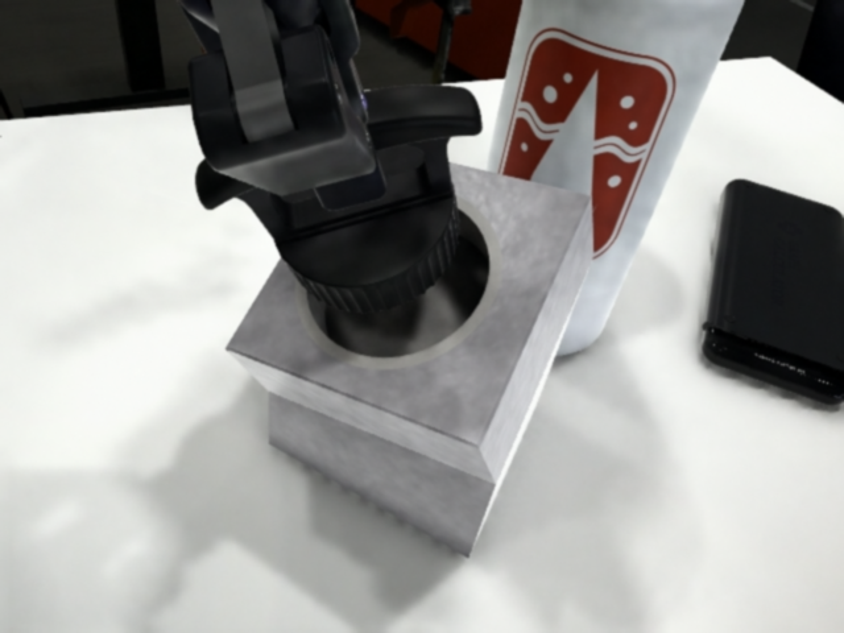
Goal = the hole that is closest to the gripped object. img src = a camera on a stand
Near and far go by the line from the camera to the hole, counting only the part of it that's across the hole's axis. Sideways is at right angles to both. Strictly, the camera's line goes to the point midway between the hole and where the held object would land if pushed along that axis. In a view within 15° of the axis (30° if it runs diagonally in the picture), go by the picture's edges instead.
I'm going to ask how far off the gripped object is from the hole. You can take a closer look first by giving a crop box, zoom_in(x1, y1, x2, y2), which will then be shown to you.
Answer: zoom_in(180, 150, 600, 570)
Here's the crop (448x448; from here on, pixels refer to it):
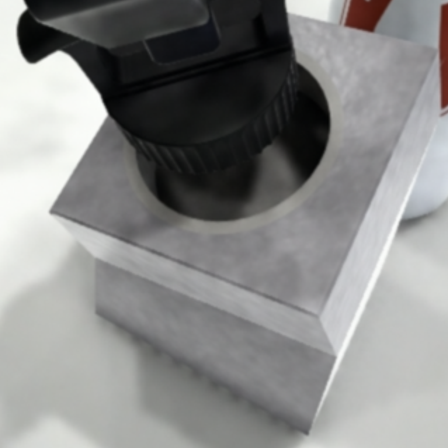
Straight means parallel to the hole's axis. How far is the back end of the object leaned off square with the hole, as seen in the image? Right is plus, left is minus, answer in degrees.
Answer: 1.6°
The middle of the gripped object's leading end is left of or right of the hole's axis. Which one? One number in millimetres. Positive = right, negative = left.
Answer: -2
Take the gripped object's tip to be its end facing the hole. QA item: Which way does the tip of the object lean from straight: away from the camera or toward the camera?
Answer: The tip leans 4.2° away from the camera.
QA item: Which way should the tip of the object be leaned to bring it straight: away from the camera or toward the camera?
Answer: The tip should be leaned 4.2° toward the camera.
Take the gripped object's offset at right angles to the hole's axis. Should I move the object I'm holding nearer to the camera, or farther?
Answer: I should move it nearer.
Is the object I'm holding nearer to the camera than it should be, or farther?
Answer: It's farther than it should be.
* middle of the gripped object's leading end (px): (206, 91)
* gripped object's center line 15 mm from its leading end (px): (197, 68)
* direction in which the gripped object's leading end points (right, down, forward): [0.16, 0.42, 0.89]
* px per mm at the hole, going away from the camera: 2.3
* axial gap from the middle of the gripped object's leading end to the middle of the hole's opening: 4 mm
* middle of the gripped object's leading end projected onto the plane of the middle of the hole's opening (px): (209, 97)
